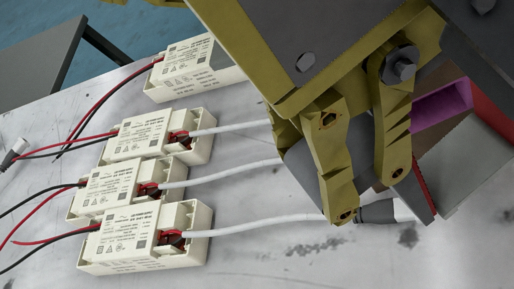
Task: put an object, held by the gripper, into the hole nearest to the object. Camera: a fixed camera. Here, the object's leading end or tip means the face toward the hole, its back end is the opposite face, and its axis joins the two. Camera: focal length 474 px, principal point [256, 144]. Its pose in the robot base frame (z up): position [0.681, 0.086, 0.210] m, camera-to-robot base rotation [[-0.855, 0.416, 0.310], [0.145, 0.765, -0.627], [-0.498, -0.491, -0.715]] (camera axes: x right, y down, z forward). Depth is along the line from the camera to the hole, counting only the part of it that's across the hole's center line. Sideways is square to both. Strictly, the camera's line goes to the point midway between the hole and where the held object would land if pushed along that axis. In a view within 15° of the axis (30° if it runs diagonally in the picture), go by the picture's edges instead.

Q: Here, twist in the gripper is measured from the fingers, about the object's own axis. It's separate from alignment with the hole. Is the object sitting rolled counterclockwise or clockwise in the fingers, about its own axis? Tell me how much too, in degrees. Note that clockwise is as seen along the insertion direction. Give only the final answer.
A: 9° counterclockwise

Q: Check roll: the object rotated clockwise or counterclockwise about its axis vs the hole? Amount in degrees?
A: 6° counterclockwise

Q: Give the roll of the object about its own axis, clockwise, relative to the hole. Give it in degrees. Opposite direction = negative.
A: -6

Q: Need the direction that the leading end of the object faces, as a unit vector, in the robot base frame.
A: [0.32, -0.93, 0.18]

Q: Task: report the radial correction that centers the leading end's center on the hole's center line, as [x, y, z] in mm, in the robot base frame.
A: [0.1, 0.0, -0.5]

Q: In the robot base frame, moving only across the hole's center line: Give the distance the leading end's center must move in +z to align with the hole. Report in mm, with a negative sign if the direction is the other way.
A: -0.5

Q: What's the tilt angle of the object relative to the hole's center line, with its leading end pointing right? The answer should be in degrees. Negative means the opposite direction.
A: -19

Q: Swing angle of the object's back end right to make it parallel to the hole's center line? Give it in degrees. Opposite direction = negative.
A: -19

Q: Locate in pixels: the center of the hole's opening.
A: [422, 113]

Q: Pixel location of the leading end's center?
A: [440, 148]

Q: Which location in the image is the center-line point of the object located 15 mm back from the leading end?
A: [465, 172]

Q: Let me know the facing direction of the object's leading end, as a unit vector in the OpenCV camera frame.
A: [-0.50, -0.67, 0.55]

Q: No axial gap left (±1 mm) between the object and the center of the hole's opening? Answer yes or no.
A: no

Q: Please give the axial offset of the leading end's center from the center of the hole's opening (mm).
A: 22.0

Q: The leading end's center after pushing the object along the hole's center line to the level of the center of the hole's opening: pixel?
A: [422, 112]

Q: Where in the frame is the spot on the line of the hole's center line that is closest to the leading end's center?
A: [440, 149]
